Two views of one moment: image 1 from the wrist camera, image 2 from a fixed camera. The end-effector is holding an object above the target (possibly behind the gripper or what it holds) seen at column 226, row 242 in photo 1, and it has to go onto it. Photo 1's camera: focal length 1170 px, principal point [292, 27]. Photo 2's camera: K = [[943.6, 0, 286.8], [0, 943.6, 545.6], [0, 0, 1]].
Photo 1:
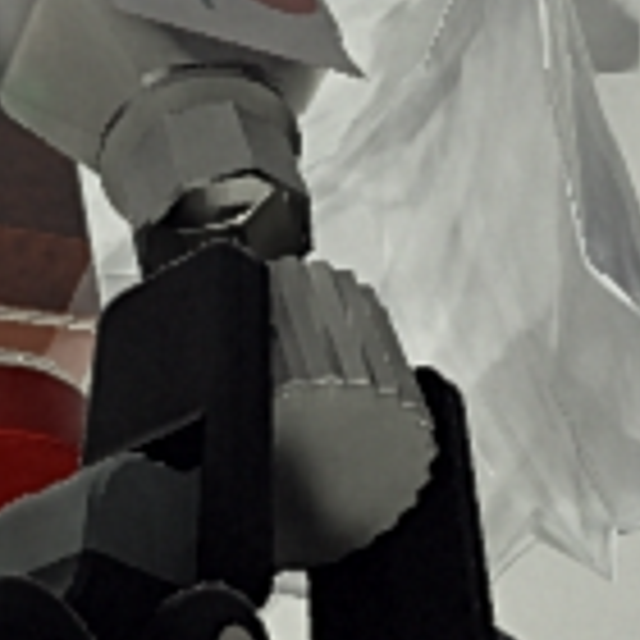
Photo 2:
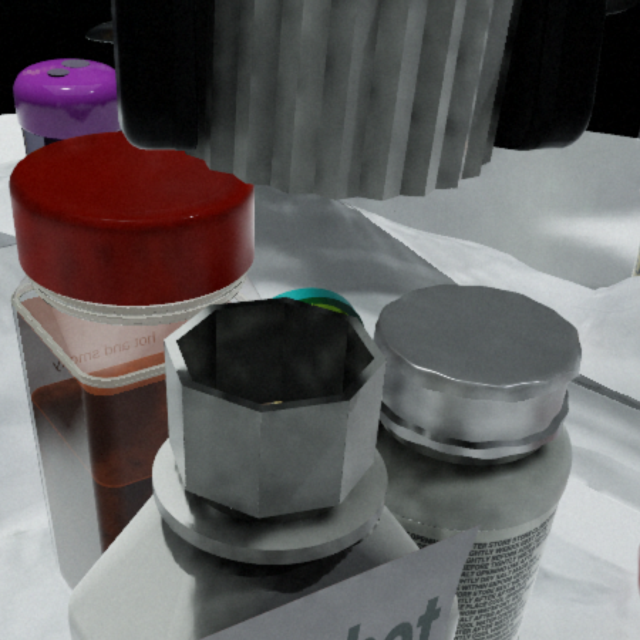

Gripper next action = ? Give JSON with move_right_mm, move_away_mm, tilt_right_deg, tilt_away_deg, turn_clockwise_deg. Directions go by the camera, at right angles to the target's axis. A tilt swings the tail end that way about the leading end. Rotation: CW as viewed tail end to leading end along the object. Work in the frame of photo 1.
{"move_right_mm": 0.1, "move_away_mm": 5.3, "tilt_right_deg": 0, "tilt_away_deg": 2, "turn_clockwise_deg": 0}
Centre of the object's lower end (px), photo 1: [261, 359]
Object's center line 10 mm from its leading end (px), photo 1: [279, 423]
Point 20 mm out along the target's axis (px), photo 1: [257, 346]
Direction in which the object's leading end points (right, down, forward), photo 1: [-0.24, -0.50, 0.83]
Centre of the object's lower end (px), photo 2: [331, 134]
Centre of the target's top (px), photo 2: [275, 350]
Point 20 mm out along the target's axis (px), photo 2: [281, 189]
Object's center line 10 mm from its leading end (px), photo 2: [341, 27]
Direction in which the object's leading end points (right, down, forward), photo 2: [-0.07, 0.73, 0.68]
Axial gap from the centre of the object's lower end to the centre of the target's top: 27 mm
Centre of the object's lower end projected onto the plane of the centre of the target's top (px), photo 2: [315, 359]
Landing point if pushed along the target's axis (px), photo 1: [218, 216]
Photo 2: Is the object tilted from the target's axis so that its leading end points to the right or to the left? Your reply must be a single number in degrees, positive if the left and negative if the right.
+2
